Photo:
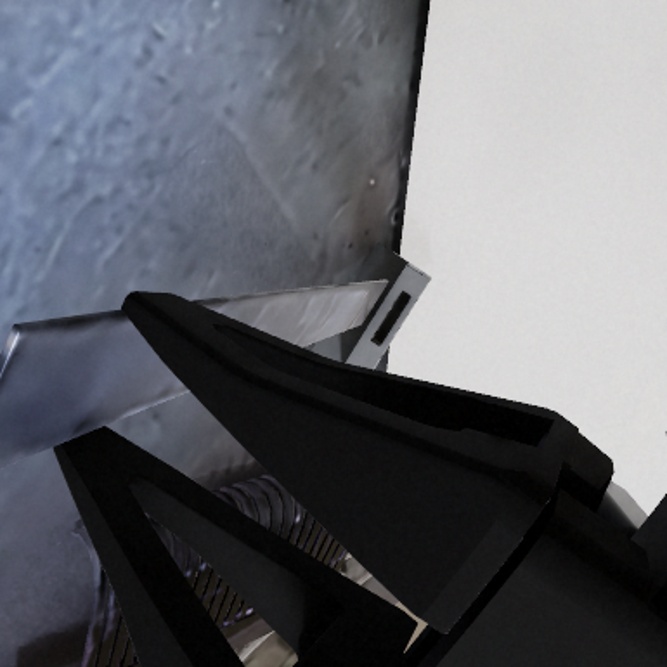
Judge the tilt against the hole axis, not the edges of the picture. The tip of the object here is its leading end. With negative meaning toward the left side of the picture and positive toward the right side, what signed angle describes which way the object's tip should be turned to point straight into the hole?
-4°
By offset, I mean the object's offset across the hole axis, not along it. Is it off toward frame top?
Yes
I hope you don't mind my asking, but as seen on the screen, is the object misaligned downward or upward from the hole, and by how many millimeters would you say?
Upward, 8.8 mm
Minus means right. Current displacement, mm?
8.3 mm
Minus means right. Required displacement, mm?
-8.3 mm
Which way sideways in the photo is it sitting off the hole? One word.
left
